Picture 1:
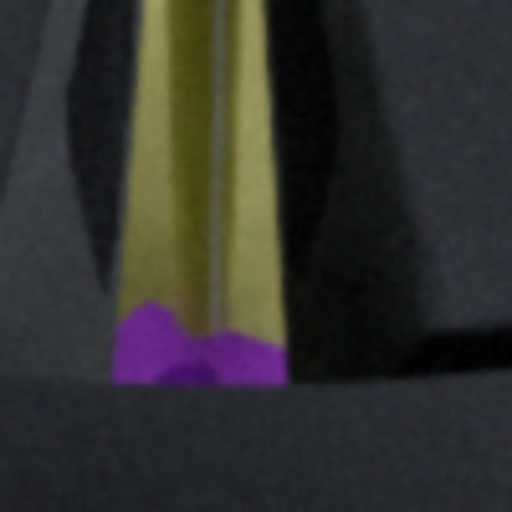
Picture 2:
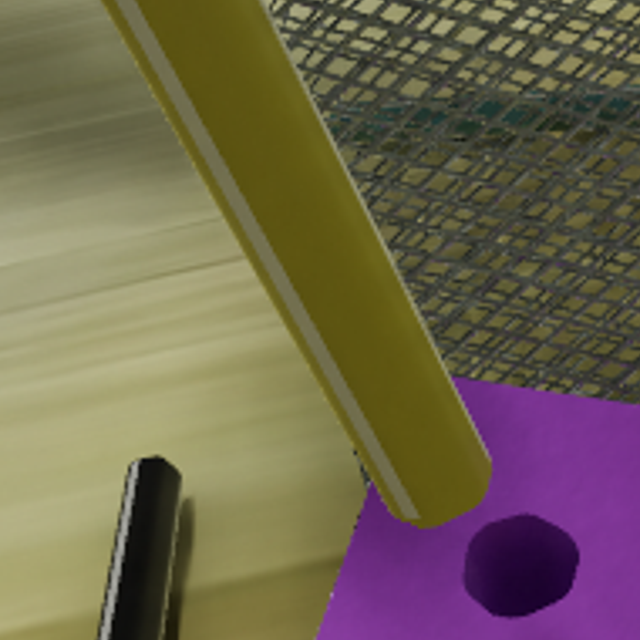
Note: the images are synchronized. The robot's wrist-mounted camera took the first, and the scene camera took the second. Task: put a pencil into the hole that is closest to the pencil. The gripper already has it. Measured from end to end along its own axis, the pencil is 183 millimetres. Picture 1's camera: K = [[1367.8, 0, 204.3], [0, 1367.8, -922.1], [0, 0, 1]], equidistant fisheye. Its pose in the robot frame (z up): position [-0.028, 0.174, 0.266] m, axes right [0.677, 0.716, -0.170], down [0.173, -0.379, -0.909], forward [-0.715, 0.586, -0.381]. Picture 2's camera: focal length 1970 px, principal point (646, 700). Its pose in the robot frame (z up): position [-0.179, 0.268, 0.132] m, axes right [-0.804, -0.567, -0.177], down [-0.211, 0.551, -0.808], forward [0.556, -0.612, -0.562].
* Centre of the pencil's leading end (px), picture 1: (203, 316)
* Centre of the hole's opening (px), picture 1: (188, 382)
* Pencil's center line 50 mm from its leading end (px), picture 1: (203, 109)
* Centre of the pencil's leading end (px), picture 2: (441, 486)
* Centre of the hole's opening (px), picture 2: (519, 565)
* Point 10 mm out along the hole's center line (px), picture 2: (497, 494)
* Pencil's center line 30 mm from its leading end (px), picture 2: (247, 120)
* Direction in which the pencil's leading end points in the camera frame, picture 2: [0.28, 0.60, 0.75]
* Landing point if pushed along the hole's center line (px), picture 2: (477, 586)
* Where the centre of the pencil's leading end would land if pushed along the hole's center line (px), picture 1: (214, 378)
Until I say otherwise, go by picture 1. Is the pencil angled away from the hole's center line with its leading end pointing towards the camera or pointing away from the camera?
Away
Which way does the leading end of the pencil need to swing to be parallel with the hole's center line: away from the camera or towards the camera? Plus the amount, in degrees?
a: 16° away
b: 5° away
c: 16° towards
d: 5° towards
c
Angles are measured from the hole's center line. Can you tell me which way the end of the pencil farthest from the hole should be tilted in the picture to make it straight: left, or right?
Left
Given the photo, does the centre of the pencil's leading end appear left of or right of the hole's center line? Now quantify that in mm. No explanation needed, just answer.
Right, 4 mm
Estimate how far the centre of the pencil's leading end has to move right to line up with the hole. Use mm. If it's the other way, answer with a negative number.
-4
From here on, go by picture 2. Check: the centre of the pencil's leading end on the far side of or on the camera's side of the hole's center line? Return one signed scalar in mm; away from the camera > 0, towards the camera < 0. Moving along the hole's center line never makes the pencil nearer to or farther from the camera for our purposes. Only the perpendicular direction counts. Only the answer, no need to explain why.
-1
